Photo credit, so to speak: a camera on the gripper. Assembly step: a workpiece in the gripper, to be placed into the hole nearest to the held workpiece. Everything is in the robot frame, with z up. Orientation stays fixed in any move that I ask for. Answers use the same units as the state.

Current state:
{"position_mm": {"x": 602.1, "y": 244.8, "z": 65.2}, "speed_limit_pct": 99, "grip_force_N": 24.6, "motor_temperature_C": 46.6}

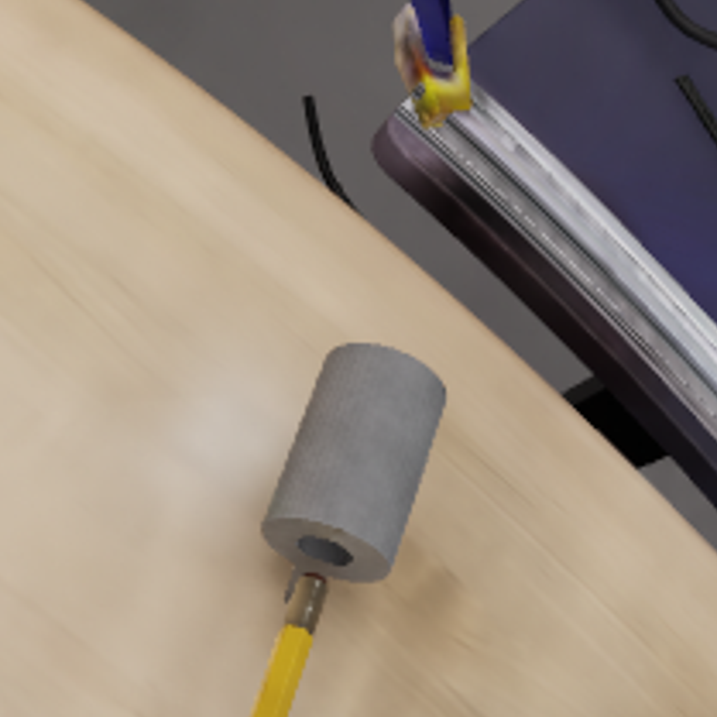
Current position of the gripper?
{"x": 602.1, "y": 244.8, "z": 65.2}
